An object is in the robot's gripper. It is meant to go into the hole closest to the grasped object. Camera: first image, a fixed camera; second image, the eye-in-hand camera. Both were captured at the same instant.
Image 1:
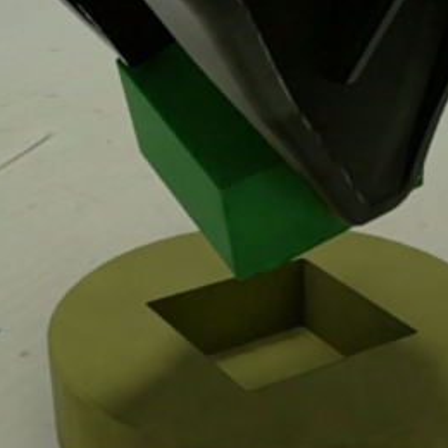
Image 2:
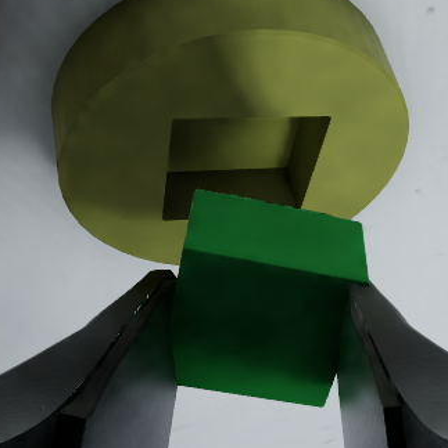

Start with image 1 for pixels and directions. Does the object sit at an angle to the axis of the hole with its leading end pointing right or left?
Right
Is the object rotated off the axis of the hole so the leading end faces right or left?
Right
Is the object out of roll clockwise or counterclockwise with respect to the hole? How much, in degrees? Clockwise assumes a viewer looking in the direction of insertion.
Clockwise, 4°
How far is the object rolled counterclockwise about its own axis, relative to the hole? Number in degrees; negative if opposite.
-4
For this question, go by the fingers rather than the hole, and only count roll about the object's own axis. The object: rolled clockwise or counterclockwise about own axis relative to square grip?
Clockwise
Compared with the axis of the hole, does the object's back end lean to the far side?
No
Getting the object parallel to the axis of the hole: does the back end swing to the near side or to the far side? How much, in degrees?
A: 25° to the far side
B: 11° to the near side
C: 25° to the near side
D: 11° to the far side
A
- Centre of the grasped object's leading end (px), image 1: [280, 189]
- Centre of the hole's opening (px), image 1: [278, 317]
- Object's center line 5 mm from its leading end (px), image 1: [277, 167]
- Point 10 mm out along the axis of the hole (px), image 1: [279, 263]
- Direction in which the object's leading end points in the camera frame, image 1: [0.11, 0.59, 0.80]
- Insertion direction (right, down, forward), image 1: [0.00, 0.87, 0.49]
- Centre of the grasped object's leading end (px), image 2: [264, 256]
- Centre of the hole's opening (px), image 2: [243, 170]
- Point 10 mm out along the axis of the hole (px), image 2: [252, 207]
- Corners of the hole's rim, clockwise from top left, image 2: [172, 118], [332, 116], [299, 212], [161, 221]
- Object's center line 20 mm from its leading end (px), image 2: [260, 321]
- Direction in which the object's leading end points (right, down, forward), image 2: [-0.04, -0.61, 0.79]
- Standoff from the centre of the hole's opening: 0.0227 m
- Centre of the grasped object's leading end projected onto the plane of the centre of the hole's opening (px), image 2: [242, 171]
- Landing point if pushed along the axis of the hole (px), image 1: [279, 317]
